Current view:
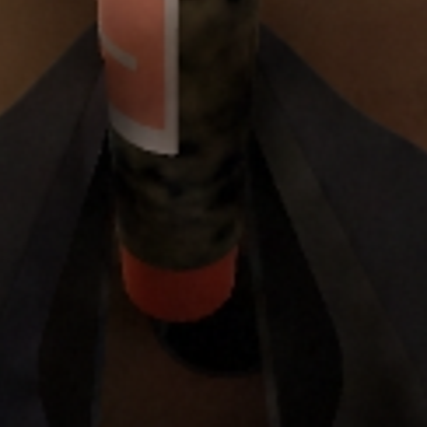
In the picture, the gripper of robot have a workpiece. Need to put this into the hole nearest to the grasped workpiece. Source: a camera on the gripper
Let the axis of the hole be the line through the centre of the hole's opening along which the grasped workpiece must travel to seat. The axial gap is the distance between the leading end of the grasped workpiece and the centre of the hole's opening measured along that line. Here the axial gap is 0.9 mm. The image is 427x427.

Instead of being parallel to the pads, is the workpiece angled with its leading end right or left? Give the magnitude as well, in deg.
0 degrees
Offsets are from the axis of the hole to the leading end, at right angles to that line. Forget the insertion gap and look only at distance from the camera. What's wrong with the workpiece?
Too far from the camera.
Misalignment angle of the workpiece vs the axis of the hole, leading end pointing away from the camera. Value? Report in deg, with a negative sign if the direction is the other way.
-4
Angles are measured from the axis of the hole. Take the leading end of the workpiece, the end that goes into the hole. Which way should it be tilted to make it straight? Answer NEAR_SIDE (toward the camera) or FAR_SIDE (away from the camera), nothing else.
FAR_SIDE
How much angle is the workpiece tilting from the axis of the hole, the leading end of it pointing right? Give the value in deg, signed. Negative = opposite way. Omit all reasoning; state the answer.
0
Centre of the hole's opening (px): (225, 313)
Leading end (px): (179, 279)
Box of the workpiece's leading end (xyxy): [123, 236, 234, 325]
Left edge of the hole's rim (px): (157, 310)
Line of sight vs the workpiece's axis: 34 degrees
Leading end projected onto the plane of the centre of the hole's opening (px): (179, 282)
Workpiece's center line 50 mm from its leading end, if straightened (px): (179, 51)
